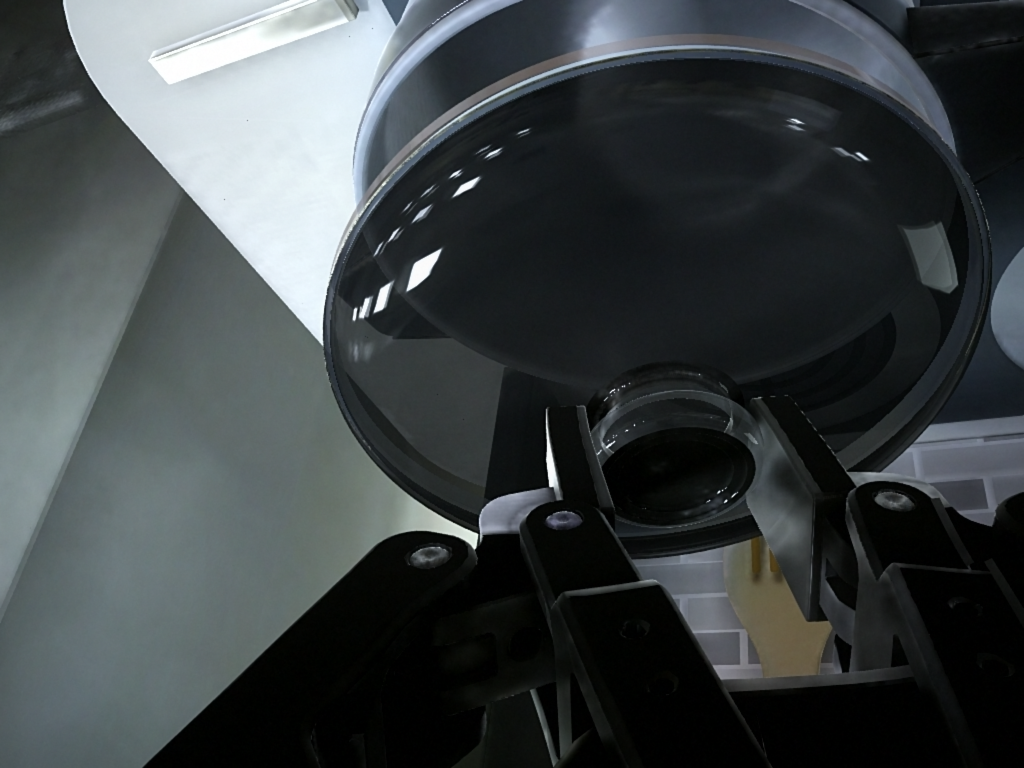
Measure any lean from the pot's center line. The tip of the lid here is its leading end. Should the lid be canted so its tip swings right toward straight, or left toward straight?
Right
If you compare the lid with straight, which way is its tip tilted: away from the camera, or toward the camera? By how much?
Away from the camera, 9 degrees
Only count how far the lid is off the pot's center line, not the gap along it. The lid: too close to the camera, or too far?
Too close
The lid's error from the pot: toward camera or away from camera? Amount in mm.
Toward camera, 1 mm.
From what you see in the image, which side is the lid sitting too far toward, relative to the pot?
The right
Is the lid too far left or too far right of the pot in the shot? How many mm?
Right, 2 mm
